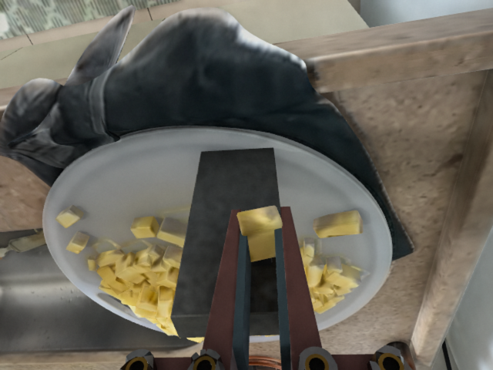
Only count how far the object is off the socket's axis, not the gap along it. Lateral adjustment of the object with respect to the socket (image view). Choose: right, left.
Left

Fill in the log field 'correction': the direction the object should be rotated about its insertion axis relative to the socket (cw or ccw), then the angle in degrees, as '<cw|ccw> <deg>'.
cw 12

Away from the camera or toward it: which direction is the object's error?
Toward the camera.

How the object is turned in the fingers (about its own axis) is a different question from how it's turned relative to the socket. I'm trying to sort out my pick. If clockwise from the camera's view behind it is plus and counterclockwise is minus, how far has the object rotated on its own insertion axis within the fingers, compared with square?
-14°

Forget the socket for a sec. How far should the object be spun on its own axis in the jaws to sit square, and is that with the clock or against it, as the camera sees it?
14 degrees with the clock

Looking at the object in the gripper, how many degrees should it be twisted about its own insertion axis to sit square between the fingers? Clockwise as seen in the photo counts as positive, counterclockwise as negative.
14°
